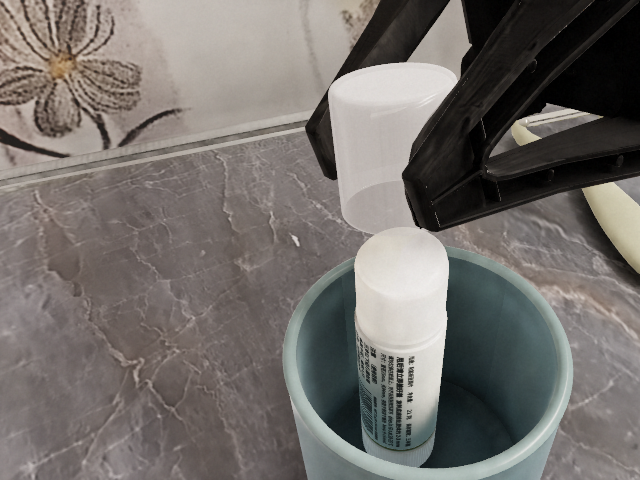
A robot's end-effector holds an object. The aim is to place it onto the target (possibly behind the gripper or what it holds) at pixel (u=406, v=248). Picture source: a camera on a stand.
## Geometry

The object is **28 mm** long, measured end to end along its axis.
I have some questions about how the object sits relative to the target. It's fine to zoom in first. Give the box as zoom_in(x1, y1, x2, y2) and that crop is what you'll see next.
zoom_in(280, 30, 580, 330)
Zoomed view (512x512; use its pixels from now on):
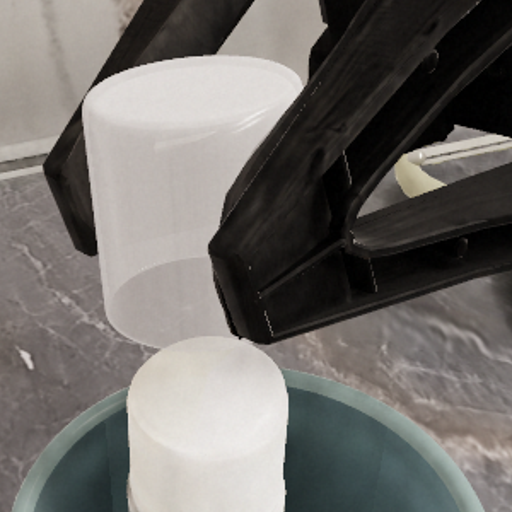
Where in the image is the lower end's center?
(204, 299)
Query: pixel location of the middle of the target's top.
(216, 372)
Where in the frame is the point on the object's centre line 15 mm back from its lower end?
(197, 191)
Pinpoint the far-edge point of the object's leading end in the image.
(206, 254)
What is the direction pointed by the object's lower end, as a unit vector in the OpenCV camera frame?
[0.13, 0.84, 0.52]
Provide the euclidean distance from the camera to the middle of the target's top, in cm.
14.8 cm
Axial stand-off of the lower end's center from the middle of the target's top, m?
0.018 m
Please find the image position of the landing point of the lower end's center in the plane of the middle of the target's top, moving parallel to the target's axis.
(204, 394)
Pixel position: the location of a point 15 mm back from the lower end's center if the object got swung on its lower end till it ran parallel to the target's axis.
(204, 203)
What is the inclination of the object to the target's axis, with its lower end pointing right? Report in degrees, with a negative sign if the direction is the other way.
3
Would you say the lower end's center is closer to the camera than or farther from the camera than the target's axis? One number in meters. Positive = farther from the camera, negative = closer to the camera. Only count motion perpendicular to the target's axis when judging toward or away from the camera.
-0.005
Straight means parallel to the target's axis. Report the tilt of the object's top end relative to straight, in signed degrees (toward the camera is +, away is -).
-12°
